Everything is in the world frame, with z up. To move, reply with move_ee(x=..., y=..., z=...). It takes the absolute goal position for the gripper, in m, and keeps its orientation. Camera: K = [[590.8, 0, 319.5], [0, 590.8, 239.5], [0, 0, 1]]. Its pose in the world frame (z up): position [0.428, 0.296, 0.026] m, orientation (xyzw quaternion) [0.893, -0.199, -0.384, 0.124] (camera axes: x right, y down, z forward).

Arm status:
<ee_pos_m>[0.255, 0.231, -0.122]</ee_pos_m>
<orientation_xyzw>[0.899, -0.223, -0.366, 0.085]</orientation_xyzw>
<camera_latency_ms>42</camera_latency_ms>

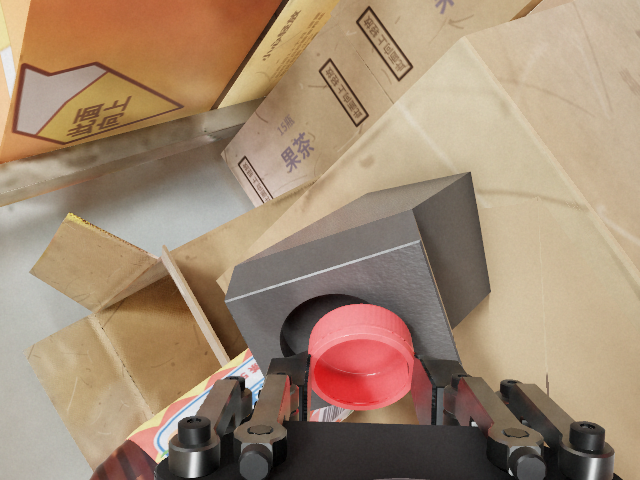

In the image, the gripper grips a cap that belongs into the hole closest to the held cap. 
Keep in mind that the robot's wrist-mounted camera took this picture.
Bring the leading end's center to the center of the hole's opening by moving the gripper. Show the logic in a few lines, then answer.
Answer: Now at [0.255, 0.231, -0.122]
Move by [-0.010, 0.002, 0.003]
x: 0.255 - 0.010 = 0.245
y: 0.231 + 0.002 = 0.233
z: -0.122 + 0.003 = -0.119
Answer: move_ee(x=0.245, y=0.233, z=-0.119)
